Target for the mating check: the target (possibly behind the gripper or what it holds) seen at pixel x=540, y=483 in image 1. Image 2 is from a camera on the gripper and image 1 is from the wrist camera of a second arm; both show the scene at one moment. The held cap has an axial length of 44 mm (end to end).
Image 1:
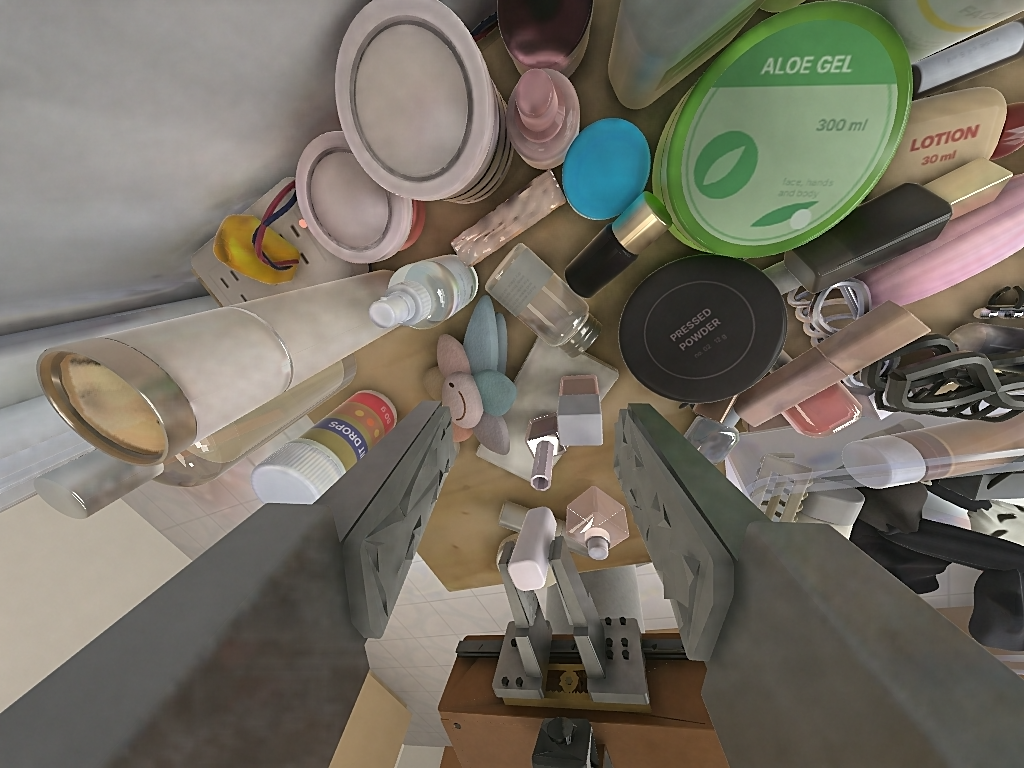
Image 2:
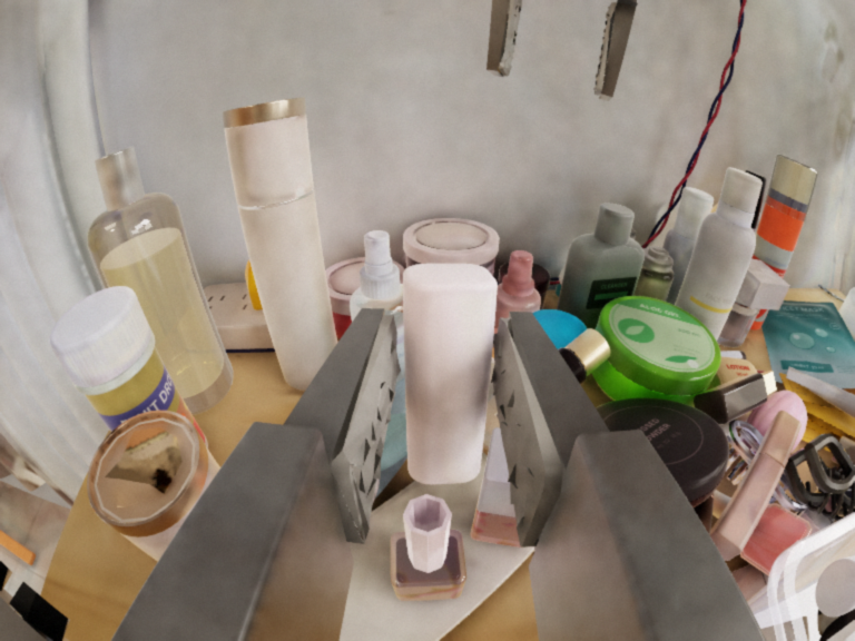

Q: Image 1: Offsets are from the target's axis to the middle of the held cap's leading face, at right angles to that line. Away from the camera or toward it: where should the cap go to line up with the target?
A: Away from it
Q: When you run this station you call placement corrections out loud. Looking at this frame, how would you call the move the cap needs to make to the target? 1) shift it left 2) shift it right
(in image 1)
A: 1
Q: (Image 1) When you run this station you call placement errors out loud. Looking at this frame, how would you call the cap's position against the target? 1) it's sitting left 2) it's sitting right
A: 2
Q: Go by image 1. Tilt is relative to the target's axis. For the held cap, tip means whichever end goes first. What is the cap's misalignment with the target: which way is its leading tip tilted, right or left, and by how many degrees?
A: Right, 6 degrees
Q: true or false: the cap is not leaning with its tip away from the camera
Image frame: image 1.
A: false
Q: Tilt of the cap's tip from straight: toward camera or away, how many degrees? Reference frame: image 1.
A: Away, 13°
